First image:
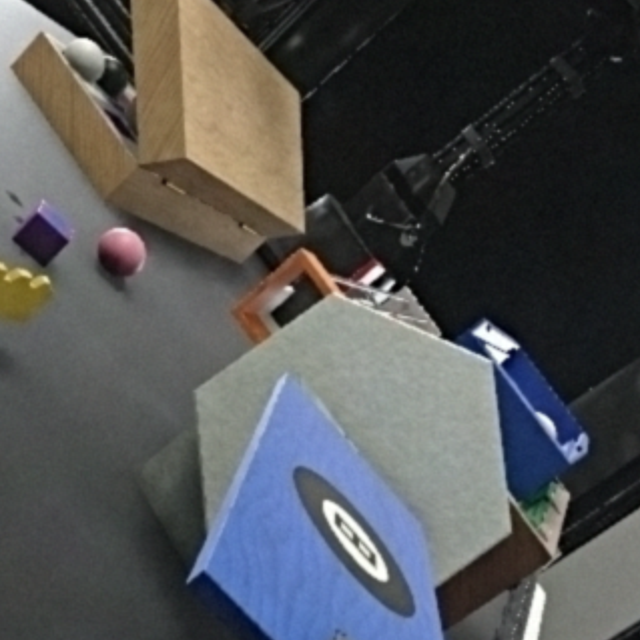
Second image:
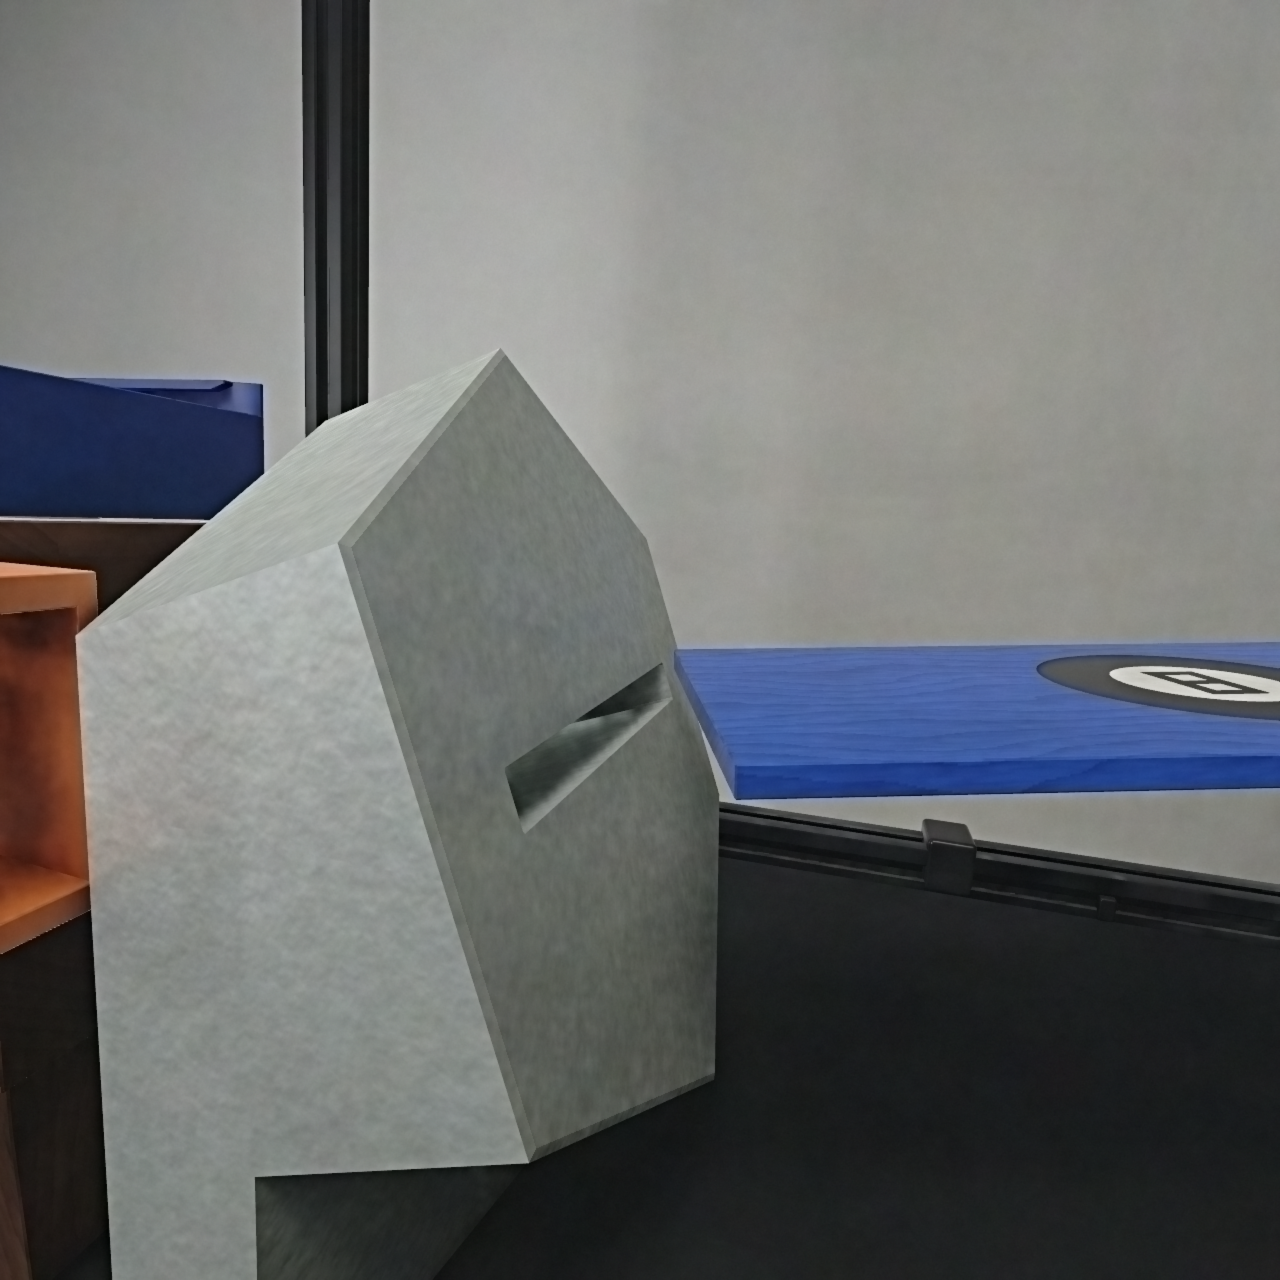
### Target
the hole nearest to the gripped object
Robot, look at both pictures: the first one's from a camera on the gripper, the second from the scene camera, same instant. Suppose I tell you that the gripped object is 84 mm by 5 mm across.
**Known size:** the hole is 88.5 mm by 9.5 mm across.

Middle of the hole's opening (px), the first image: [351, 461]
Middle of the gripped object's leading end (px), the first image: [352, 455]
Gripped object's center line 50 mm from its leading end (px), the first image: [351, 495]
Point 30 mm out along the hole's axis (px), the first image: [352, 450]
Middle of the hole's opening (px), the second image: [613, 723]
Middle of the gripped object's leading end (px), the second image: [695, 702]
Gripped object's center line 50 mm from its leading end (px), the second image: [960, 698]
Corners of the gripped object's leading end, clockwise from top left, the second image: [674, 649], [735, 764], [734, 800], [673, 669]
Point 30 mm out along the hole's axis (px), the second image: [766, 687]
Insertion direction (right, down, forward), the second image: [-0.92, 0.25, 0.30]
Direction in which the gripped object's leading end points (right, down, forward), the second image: [-1.00, 0.01, -0.05]
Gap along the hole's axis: 17 mm
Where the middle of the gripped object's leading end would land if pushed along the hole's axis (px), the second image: [613, 722]
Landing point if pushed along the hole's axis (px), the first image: [352, 461]
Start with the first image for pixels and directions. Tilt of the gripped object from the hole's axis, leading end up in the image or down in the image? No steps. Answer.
Up
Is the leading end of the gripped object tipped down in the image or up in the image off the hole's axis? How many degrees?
Up, 24 deg
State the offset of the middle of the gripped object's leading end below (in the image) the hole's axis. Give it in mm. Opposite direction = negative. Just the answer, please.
0
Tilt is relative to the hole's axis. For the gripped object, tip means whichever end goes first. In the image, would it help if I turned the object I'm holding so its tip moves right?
No
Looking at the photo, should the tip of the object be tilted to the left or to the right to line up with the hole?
To the left.
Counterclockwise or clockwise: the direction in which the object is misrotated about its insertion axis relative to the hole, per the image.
counterclockwise
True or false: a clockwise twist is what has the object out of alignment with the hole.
False
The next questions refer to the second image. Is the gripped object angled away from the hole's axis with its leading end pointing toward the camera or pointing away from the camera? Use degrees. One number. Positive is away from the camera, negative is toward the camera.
-21
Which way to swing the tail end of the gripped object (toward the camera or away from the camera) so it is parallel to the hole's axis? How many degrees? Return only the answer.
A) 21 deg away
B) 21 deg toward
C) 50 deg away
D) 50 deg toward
B
